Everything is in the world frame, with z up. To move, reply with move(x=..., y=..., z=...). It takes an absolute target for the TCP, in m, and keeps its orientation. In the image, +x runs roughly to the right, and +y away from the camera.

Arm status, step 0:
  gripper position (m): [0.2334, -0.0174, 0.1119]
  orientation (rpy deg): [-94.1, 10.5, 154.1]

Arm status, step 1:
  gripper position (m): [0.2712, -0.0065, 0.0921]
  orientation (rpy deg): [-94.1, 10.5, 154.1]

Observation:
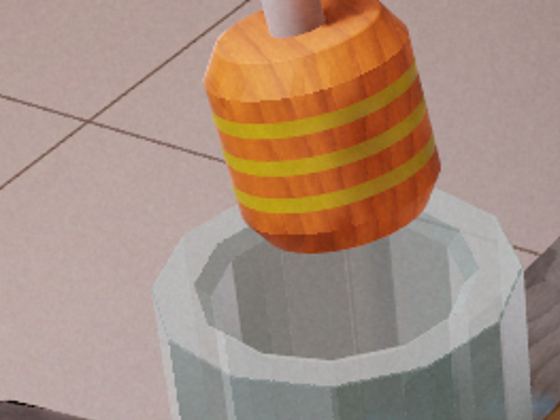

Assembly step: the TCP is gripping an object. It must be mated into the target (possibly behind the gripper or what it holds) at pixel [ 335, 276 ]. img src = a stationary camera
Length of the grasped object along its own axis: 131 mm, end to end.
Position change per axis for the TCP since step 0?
[0.0378, 0.0109, -0.0198]
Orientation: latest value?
[-94.1, 10.5, 154.1]
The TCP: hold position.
move(x=0.2712, y=-0.0065, z=0.0921)
